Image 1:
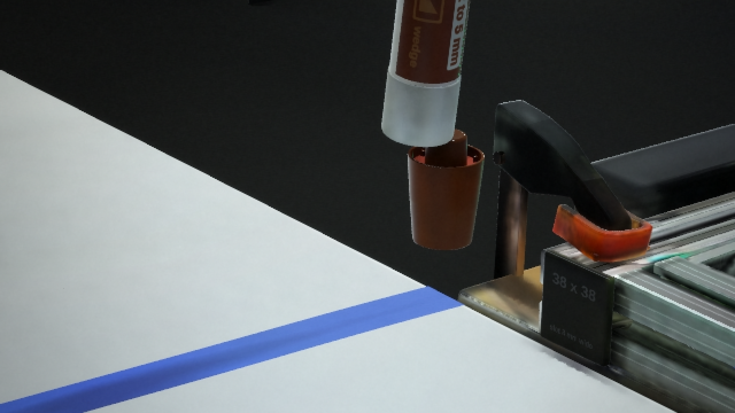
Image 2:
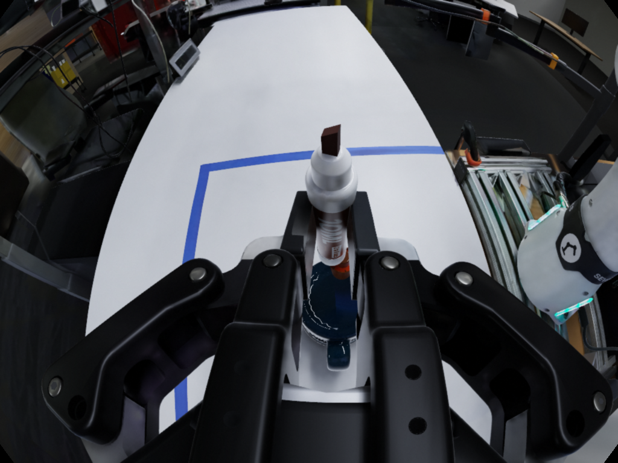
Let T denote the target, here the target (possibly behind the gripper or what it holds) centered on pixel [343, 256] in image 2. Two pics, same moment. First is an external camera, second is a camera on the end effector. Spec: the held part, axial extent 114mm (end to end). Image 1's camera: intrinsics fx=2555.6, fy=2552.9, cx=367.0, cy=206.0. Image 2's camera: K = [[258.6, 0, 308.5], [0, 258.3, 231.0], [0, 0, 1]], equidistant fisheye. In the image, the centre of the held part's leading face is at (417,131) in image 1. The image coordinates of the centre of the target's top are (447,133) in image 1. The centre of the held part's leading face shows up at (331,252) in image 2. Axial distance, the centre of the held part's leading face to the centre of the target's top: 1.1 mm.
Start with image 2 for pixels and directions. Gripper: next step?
Tilt the held part's rear end 7° away from the camera, pivoting on its bottom. Move the held part 8 mm right and 2 mm toward the camera. Then guide it straight on.
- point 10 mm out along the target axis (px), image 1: (448,95)
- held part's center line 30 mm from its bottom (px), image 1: (431,18)
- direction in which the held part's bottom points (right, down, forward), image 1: [-0.10, 0.89, 0.45]
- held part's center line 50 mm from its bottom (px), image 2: (331,223)
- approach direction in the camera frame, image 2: [0.08, 0.46, 0.89]
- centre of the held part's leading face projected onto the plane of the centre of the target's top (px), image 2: (331,253)
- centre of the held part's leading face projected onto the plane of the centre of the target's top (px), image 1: (417,135)

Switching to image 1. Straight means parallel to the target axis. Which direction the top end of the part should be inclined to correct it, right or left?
It should be inclined to the left.

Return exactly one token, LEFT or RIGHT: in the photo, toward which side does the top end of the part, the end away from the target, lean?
RIGHT
